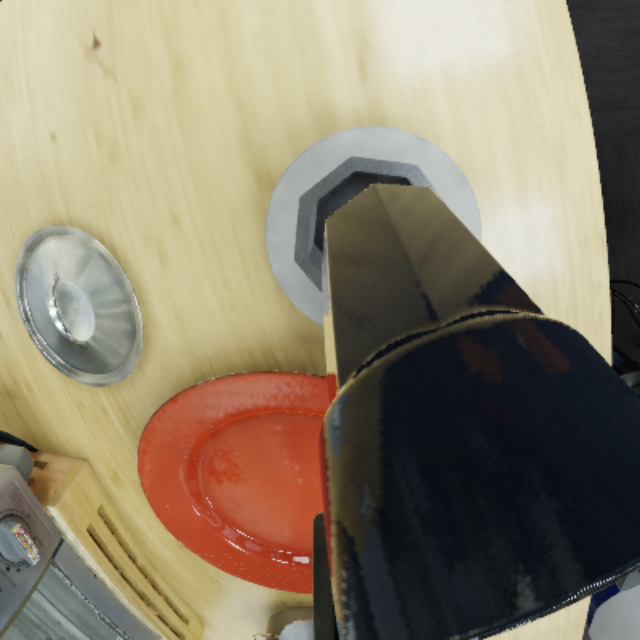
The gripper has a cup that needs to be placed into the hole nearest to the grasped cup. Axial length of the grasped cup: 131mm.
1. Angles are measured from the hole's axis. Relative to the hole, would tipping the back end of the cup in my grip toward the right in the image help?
No
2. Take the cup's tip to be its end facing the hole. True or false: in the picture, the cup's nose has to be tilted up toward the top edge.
False
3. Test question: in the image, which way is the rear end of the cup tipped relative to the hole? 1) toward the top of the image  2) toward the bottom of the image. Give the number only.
2
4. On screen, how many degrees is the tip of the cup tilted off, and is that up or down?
19°, up
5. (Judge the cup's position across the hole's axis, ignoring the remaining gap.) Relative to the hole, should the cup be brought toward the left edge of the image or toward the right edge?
It should be brought toward the left edge.
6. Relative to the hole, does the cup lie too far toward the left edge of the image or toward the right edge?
It lies too far toward the right edge.
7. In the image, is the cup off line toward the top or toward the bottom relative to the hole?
Toward the top
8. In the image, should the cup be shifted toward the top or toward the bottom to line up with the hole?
Toward the bottom
